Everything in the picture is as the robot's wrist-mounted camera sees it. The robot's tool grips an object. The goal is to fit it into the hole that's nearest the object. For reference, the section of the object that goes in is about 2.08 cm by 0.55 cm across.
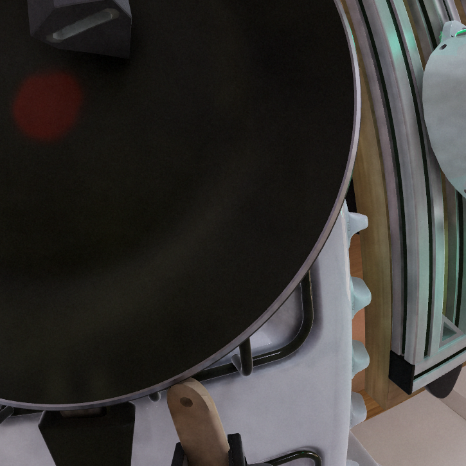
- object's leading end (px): [182, 380]
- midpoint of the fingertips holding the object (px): [211, 451]
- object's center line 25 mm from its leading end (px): [196, 422]
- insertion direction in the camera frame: [-0.21, -0.94, -0.27]
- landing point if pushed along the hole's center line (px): [96, 30]
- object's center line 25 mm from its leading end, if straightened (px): [196, 422]
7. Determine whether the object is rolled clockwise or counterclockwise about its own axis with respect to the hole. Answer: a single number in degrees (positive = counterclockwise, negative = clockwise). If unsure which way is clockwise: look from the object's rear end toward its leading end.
10
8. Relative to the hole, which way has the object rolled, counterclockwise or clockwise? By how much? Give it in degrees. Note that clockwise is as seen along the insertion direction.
10° counterclockwise
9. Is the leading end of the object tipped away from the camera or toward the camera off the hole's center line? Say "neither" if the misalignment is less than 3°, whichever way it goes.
neither
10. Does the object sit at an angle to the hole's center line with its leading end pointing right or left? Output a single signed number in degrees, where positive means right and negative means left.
-1
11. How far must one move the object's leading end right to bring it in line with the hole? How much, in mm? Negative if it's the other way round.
-4.9
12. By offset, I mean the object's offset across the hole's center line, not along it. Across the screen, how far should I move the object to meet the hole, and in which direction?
4.9 mm to the left
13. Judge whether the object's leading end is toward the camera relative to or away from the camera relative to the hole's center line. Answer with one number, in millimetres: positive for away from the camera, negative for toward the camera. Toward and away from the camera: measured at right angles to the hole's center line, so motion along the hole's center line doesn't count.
6.0
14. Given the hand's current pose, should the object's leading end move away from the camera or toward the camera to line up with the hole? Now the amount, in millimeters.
6.0 mm toward
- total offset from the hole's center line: 7.7 mm
